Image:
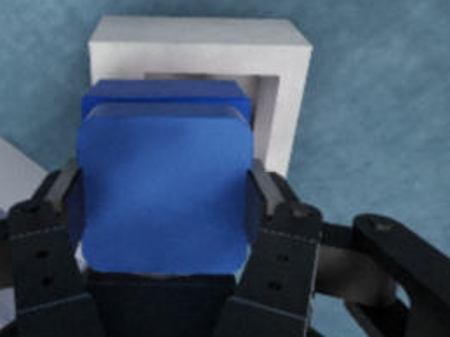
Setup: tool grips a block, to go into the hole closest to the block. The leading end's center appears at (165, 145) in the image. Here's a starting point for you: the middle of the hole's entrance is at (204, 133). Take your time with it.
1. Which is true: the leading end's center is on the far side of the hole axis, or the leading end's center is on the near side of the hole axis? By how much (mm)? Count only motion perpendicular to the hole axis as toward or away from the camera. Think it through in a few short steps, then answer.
Leading end at (165, 145), hole at (204, 133)
Gap along the axis ≈ 11.6 mm
Pushed straight in, it lands at (166, 132)
Its miss has a component of 3.5 px to the near side
Scale that way ≈ 1.68 px/mm
Offset = 3.5 / 1.68 = 2.1 mm
Answer: 2.1 mm to the near side
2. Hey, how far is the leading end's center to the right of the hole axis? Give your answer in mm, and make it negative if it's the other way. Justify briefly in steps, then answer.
Leading end at (165, 145), hole at (204, 133)
Gap along the axis ≈ 11.6 mm
Pushed straight in, it lands at (166, 132)
Its miss has a component of 38.6 px left
Scale that way ≈ 1.98 px/mm
Offset = 38.6 / 1.98 = 19.5 mm
Answer: -19.5
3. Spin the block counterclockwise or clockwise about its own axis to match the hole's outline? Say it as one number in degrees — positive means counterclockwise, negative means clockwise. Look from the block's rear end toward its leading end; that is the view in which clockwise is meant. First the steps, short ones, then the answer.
Across its leading end, its midline runs from (99, 143) to (233, 146)
Matched to the hole, that would run from (99, 142) to (233, 147)
So it's rolled about 1° counterclockwise
Answer: -1
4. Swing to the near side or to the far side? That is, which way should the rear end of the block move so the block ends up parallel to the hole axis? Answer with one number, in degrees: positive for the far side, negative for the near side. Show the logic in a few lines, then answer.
If it were straight, the block would be seen about 33° from end-on
It's seen about 19° from end-on
Its rear end leans 33 - 19 = 14° to the near side, so its leading end points to the far side
Answer: 14
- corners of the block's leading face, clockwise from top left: (97, 78), (236, 79), (230, 207), (101, 204)
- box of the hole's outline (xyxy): [139, 71, 280, 186]
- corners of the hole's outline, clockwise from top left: (139, 71), (280, 75), (261, 186), (140, 183)
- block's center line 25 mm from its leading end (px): (165, 164)
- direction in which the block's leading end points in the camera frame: [0.05, -0.24, 0.97]
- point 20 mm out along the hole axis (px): (208, 156)
